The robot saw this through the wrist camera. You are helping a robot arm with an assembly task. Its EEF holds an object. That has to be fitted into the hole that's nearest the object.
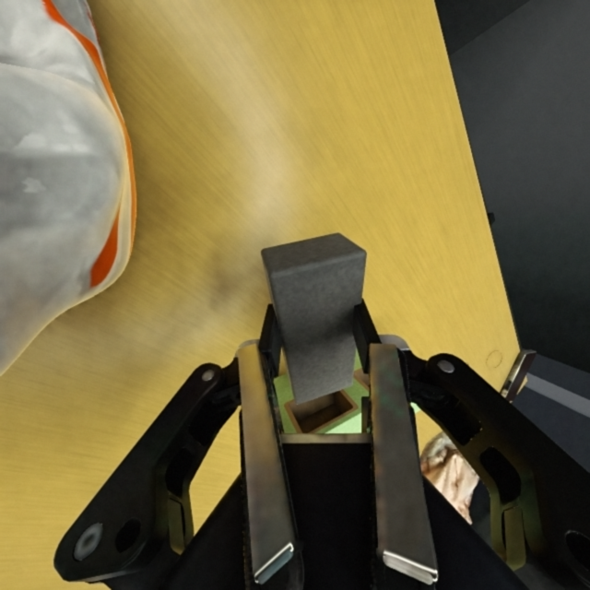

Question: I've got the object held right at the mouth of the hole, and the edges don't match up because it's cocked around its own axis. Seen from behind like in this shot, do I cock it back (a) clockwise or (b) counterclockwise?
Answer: b

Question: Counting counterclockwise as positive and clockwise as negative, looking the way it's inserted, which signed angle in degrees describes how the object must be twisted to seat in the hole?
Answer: 11°

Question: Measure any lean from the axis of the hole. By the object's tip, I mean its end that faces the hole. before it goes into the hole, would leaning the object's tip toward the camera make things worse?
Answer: no

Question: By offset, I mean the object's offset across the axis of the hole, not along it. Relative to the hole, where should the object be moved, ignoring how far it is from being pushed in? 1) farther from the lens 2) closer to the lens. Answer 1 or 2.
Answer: 2

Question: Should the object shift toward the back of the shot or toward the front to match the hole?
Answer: Toward the front
